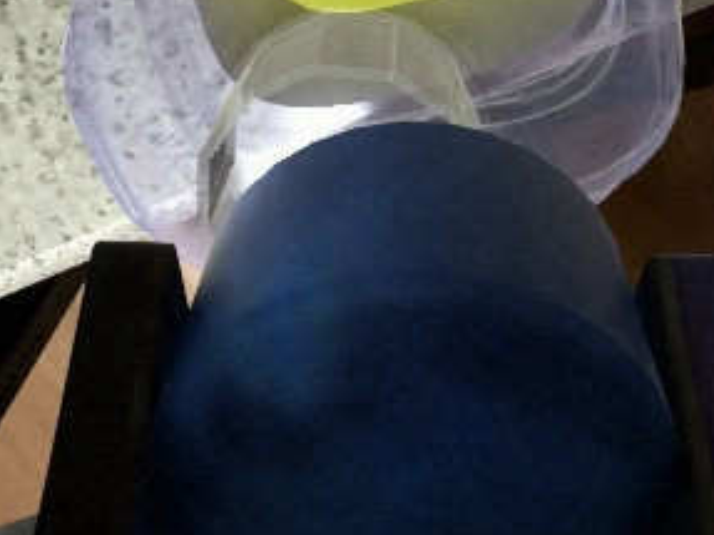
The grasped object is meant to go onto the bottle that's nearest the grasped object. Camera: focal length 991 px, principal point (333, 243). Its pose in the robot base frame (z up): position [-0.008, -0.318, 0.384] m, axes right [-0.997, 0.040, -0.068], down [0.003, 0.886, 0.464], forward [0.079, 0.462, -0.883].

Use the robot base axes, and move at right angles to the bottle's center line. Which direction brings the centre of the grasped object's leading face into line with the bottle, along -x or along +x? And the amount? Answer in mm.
+x, 8.5 mm
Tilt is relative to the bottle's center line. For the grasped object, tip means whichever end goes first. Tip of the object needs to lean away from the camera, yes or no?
Yes
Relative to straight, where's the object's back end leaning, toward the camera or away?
It's leaning away from the camera.
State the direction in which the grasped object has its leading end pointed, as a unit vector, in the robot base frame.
[0.00, -0.08, -1.00]
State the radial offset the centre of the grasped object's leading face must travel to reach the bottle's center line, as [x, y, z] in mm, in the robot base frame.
[8.5, -0.3, 0.0]
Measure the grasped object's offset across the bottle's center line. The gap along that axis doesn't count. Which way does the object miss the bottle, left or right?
right
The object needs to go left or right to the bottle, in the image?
Left
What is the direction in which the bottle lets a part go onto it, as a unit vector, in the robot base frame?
[0.00, 0.00, -1.00]
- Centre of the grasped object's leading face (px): (411, 304)
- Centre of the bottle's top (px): (340, 205)
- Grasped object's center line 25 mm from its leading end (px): (410, 488)
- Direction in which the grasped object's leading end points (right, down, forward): [0.07, -0.53, 0.84]
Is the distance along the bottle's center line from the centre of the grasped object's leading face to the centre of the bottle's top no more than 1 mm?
No
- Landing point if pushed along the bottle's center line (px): (410, 207)
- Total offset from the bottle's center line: 8.5 mm
